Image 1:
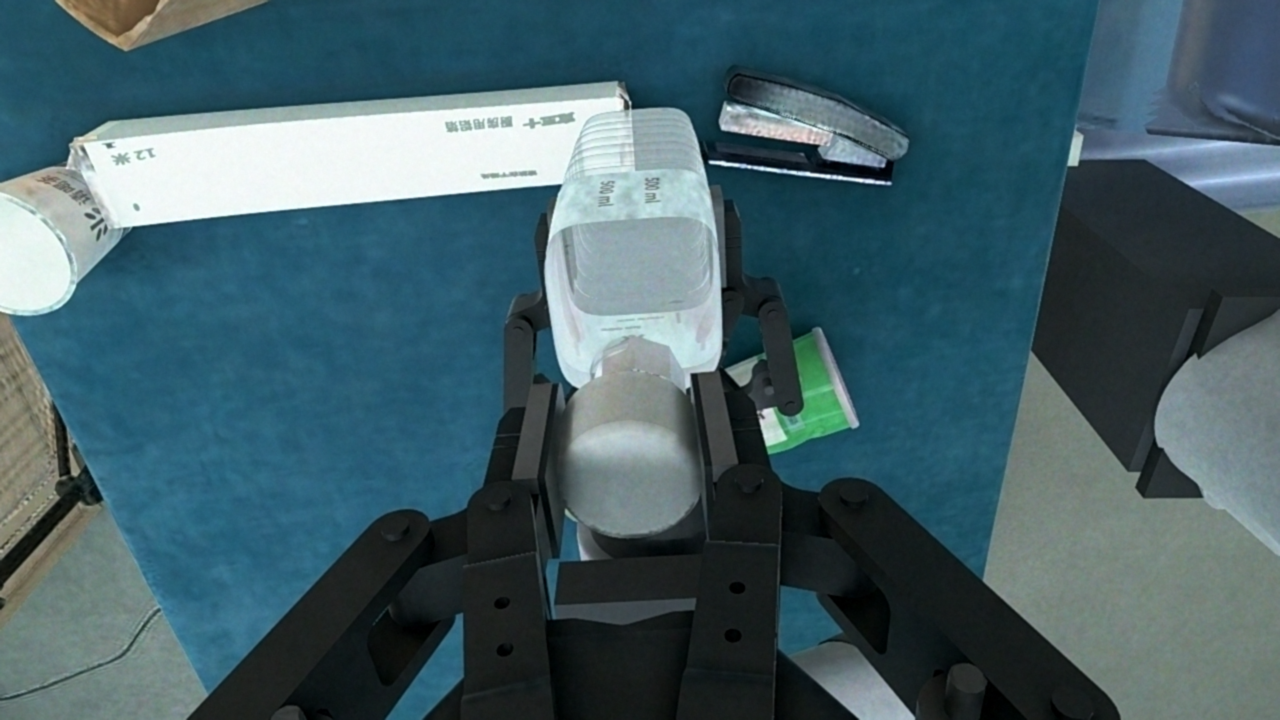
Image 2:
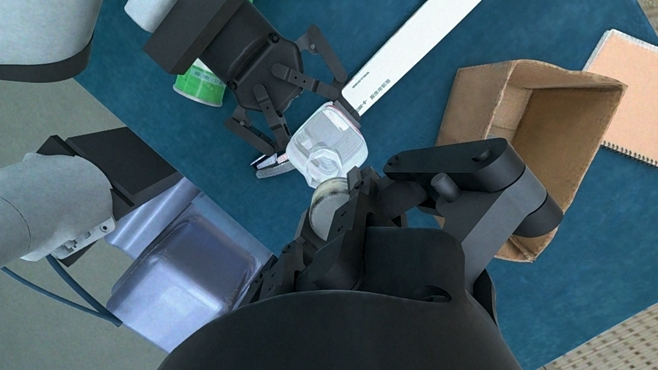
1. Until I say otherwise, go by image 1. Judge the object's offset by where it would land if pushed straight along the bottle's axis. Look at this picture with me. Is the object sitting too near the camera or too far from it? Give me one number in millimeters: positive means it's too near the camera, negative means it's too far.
+14 mm
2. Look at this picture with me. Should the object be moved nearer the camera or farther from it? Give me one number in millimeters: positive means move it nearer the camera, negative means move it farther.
-14 mm
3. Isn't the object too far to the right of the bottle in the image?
No
